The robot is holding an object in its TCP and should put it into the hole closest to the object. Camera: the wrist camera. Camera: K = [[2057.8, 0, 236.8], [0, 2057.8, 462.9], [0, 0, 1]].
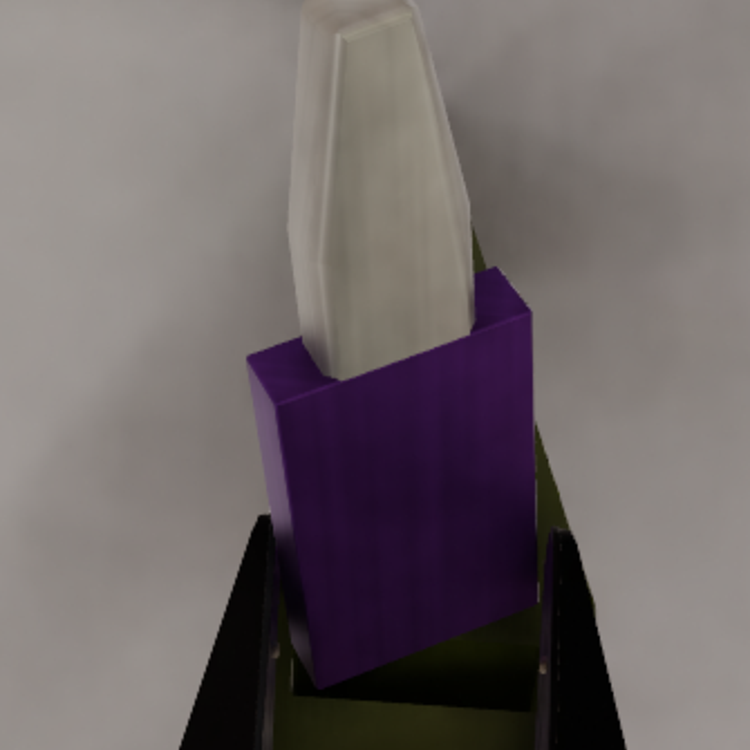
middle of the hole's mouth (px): [416, 670]
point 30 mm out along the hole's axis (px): [449, 379]
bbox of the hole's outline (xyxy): [289, 629, 542, 713]
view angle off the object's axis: 39°
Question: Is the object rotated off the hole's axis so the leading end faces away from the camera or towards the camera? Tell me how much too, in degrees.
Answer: 1° towards
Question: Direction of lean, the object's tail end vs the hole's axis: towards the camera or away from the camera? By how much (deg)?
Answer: 1° away
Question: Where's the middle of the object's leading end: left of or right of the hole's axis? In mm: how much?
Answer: 0.4 mm left
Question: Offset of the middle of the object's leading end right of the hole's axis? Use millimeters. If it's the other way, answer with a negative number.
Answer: -0.4
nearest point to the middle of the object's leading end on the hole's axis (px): [421, 622]
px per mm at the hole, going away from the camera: 11.2
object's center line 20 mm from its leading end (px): [397, 424]
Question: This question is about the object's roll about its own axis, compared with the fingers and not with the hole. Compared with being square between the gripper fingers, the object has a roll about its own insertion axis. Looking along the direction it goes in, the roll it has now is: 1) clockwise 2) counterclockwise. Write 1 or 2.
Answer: 2
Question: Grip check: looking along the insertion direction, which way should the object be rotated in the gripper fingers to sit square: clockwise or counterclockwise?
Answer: Clockwise
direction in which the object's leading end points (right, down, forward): [0.12, 0.69, 0.72]
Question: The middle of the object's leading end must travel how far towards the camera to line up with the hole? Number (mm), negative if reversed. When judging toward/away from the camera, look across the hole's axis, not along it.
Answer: -0.2
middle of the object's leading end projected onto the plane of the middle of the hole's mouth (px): [410, 671]
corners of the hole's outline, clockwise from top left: [294, 629], [540, 645], [542, 713], [289, 695]
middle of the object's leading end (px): [415, 624]
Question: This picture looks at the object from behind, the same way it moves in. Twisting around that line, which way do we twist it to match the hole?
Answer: Clockwise.
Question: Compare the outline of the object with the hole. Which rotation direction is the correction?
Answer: Clockwise
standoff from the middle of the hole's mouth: 5.6 mm
